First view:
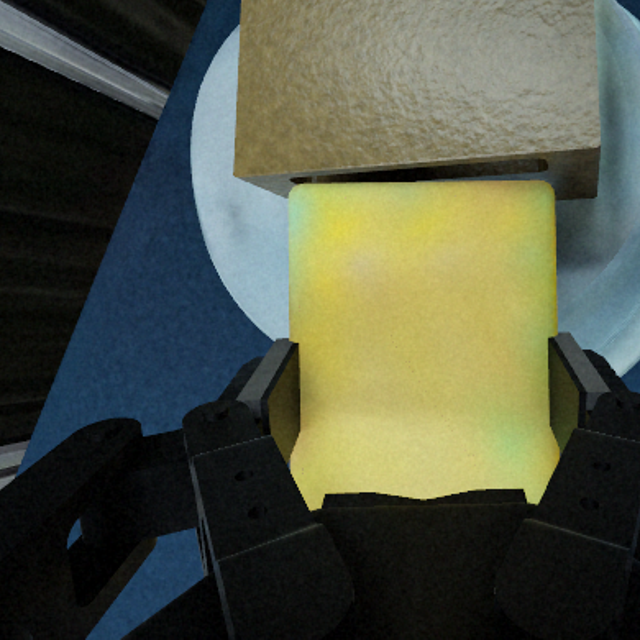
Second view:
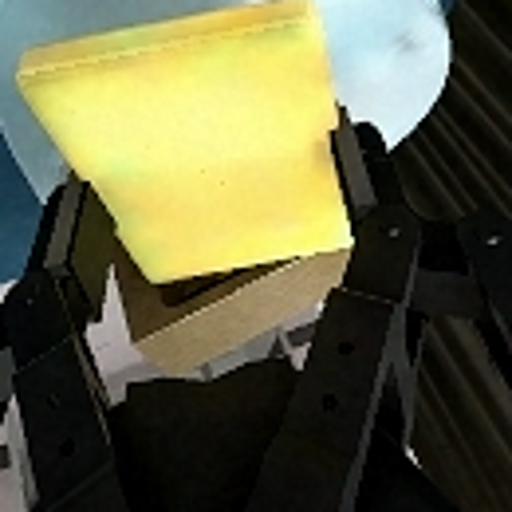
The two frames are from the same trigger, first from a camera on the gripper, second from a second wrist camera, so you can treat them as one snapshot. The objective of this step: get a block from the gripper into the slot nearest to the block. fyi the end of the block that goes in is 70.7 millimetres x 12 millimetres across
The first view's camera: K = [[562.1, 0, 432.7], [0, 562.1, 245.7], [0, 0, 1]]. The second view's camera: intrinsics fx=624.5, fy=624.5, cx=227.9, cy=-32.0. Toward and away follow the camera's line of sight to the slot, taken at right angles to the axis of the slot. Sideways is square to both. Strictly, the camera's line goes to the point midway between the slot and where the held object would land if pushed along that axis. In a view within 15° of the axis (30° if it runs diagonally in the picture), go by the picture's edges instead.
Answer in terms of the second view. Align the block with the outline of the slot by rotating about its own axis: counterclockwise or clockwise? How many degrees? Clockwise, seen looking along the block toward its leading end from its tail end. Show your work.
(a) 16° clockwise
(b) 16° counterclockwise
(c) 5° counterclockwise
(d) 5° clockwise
Across its leading end, its midline runs from (151, 269) to (352, 231)
Matched to the slot, that would run from (155, 297) to (342, 206)
So it's rolled about 16° clockwise
Final answer: b
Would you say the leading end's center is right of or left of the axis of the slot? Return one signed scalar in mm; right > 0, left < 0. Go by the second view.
-3.1
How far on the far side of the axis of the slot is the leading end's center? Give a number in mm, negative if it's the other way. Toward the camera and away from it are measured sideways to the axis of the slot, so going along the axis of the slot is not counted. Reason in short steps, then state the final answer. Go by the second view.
The second view: leading end at (250, 250), slot at (257, 242)
The first view: leading end at (422, 182), slot at (414, 174)
Let g be the gap along the axis, d the offset away from the second view's camera, and s the offset to the right in the second view
s ≈ -3.1 mm
In the second view it looks -1.4 mm out along the axis: 0.35 g + 0.93 d + 0.02 s = -1.4
In the first view it looks 2.0 mm out along the axis: 0.96 g + 0.25 d + 0.09 s = 2.0
Solving: g = 3.0 mm, d = -2.6 mm
Final answer: -2.6
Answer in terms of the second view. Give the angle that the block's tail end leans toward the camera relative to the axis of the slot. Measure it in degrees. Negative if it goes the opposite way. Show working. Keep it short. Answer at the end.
Leading end at (250, 250)
50 mm back along its center line: (217, 166)
If it were straight, that would be at (220, 188)
The difference has a component of 21.7 px away from the camera
At about 3.34 px/mm, that's 21.7 / 3.34 = 6.5 mm
Its tail end leans asin(6.5 / 50) = 7° that way, so its leading end points toward the camera
Final answer: -7
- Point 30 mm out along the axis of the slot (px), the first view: (414, 283)
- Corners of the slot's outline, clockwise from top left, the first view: (284, 178), (545, 157), (549, 171), (307, 189)
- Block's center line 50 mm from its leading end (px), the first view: (424, 368)
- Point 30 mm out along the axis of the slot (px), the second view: (241, 207)
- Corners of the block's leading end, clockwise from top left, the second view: (152, 253), (348, 215), (356, 247), (151, 286)
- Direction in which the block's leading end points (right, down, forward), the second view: [0.21, 0.75, 0.62]
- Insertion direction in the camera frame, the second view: [0.19, 0.67, 0.72]
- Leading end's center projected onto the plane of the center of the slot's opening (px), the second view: (252, 253)
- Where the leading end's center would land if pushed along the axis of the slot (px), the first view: (422, 171)
